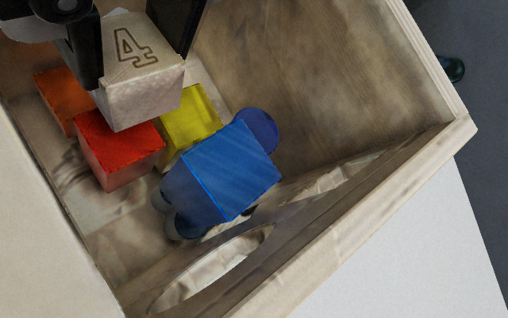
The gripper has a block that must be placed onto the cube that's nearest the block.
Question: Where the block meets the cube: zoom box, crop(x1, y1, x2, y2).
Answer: crop(20, 0, 220, 200)
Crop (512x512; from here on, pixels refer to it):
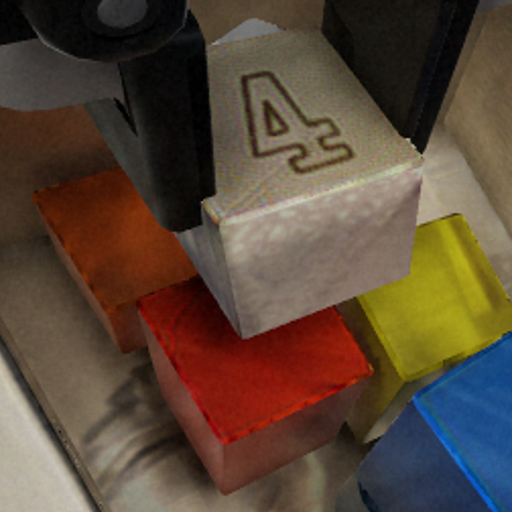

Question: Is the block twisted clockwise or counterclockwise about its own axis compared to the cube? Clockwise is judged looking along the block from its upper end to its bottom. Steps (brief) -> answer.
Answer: Across its bottom, its midline runs from (197, 271) to (367, 214)
Matched to the cube, that would run from (198, 273) to (365, 213)
So it's rolled about 2° clockwise
Answer: clockwise

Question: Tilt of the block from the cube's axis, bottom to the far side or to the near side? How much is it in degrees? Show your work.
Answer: Bottom at (287, 241)
20 mm back along its center line: (278, 153)
If it were straight, that would be at (296, 179)
The difference has a component of 24.0 px to the far side
At about 6.13 px/mm, that's 24.0 / 6.13 = 3.9 mm
Its upper end leans asin(3.9 / 20) = 11° that way, so its bottom points to the near side
Answer: near side, 11°

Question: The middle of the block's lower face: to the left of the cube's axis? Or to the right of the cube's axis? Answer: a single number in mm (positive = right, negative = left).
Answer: 2.1

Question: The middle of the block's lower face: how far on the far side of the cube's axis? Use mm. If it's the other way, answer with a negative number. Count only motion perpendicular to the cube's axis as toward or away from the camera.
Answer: 12.8

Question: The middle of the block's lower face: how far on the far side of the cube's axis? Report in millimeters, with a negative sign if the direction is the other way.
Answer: 12.8

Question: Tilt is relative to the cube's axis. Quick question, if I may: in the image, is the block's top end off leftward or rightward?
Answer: It is off 8° leftward.

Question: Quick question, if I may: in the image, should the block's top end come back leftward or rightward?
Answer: It should come back 8° rightward.

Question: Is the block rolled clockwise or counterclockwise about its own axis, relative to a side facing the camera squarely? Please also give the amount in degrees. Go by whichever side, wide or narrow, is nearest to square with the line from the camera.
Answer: counterclockwise, 23°
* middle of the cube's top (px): (261, 336)
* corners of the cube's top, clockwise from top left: (130, 297), (296, 237), (377, 372), (221, 447)
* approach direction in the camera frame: [-0.43, 0.26, 0.87]
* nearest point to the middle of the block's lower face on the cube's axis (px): (263, 311)
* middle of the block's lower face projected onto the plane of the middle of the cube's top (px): (282, 271)
